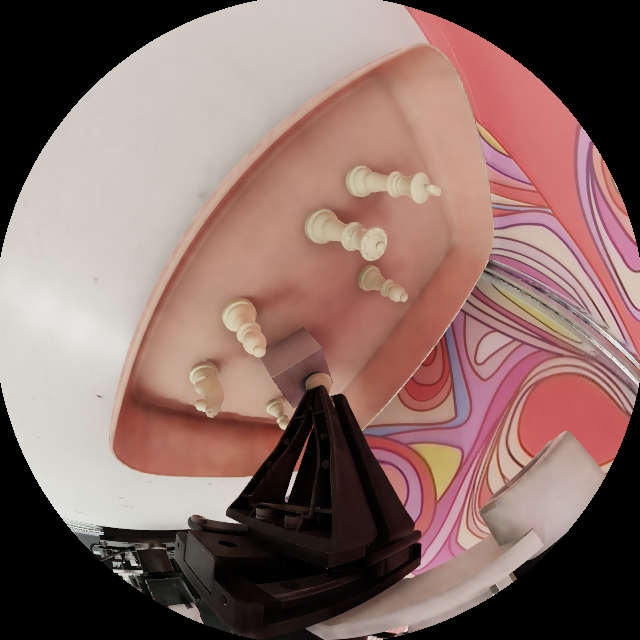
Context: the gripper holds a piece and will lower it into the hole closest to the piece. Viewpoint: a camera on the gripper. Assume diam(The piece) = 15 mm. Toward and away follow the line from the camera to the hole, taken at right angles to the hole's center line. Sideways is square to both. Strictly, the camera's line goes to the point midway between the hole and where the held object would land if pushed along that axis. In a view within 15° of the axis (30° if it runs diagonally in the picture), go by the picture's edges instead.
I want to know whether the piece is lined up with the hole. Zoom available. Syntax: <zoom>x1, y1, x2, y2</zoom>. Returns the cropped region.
<zoom>250, 320, 350, 420</zoom>
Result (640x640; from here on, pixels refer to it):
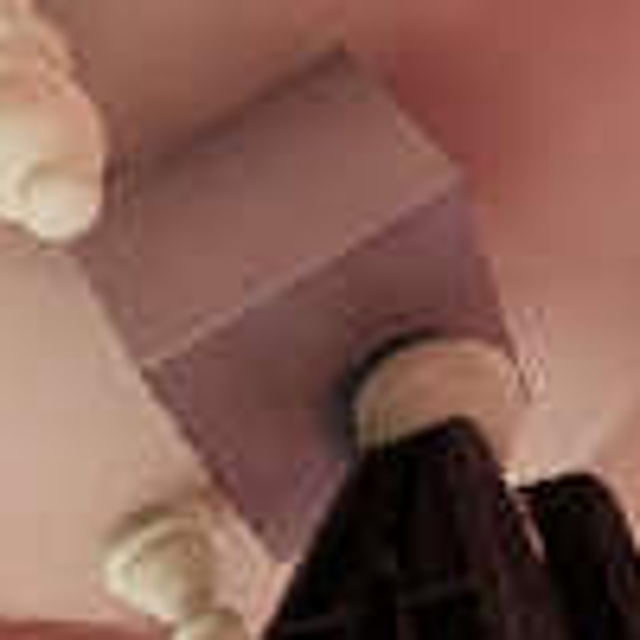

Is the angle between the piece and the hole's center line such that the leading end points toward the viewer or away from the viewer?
away

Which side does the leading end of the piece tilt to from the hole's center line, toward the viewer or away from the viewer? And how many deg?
13° away

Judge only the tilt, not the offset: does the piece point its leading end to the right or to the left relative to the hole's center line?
right

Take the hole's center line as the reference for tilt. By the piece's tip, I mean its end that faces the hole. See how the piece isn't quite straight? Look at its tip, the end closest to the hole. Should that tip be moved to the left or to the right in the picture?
Left

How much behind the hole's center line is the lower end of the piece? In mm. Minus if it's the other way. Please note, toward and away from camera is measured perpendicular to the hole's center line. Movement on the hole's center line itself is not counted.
-3.7
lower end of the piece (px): (436,398)
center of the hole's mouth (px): (394,396)
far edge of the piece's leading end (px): (467,445)
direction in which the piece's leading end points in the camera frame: [-0.22, -0.48, 0.85]
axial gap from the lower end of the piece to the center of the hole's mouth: 5.4 mm
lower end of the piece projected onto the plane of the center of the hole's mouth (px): (406,360)
